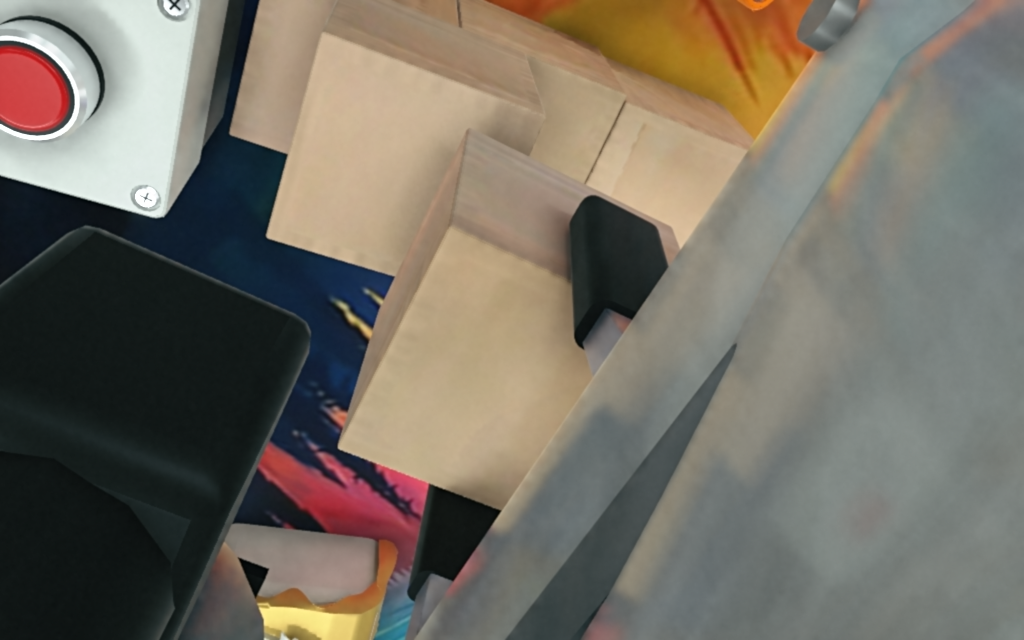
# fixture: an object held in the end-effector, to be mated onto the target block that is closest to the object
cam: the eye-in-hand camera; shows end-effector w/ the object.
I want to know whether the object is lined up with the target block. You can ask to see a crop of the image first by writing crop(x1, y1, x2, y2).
crop(170, 0, 710, 540)
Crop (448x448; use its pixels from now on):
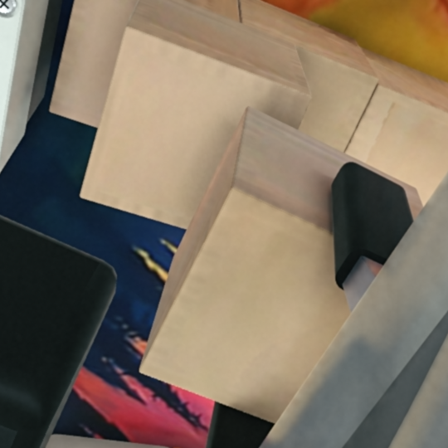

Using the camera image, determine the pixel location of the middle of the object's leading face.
[291, 224]

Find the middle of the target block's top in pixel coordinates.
[308, 128]

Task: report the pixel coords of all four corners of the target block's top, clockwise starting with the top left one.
[294, 44], [380, 78], [320, 202], [241, 176]

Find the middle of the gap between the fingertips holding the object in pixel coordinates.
[305, 286]

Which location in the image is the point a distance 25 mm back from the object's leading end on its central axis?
[290, 264]

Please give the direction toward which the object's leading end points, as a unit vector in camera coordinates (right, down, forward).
[0.01, -0.51, 0.86]

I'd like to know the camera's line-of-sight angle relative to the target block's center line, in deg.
23

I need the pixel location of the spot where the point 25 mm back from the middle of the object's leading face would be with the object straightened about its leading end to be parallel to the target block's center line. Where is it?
[298, 267]

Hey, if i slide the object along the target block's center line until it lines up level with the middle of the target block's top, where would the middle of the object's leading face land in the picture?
[275, 137]

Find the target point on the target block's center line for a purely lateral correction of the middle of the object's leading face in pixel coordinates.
[333, 213]

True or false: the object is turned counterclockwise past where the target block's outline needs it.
False

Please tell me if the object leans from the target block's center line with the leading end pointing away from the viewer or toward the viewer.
Away

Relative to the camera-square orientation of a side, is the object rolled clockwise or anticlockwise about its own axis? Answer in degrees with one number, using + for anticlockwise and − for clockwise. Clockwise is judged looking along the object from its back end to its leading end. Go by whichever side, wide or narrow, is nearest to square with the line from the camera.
-27

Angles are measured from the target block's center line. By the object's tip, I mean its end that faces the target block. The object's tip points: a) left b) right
b

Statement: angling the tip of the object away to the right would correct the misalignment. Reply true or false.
false

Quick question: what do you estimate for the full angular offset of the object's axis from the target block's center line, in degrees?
6
